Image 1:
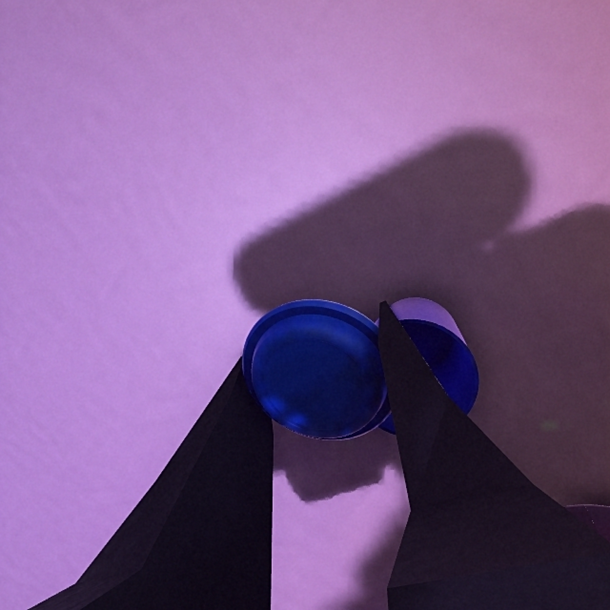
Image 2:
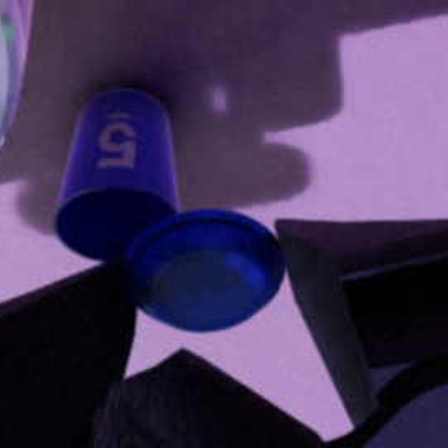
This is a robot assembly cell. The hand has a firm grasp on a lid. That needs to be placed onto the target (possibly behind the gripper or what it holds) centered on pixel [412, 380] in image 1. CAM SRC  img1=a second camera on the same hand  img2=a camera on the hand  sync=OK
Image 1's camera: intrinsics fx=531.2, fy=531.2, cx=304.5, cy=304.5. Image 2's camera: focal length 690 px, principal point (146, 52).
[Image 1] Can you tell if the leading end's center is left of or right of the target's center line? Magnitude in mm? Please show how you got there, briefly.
Leading end at (320, 370), target at (412, 380)
Gap along the axis ≈ 6.1 mm
Pushed straight on, it lands at (325, 361)
Its miss has a component of 88.6 px left
Scale that way ≈ 4.14 px/mm
Offset = 88.6 / 4.14 = 21.4 mm
Answer: left, 21.4 mm
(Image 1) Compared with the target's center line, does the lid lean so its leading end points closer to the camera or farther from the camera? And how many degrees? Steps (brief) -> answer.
If it were straight, the lid would be seen about 24° from end-on
It's seen about 35° from end-on
Its tail end leans 35 - 24 = 11° farther from the camera, so its leading end points closer to the camera
Answer: closer, 11 degrees
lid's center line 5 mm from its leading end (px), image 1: (316, 381)
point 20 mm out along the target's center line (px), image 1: (409, 417)
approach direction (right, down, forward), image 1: [0.22, -0.25, 0.94]
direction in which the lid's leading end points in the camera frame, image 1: [0.24, -0.43, 0.87]
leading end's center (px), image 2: (203, 267)
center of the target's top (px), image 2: (117, 227)
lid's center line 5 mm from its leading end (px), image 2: (205, 283)
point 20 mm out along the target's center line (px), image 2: (111, 305)
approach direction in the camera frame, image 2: [0.02, -0.65, 0.76]
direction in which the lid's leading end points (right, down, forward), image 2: [-0.03, -0.49, 0.87]
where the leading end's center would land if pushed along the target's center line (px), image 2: (202, 245)
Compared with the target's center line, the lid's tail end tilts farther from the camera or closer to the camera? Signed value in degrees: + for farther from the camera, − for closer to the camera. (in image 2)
-11
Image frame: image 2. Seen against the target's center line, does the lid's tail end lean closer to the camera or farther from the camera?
closer
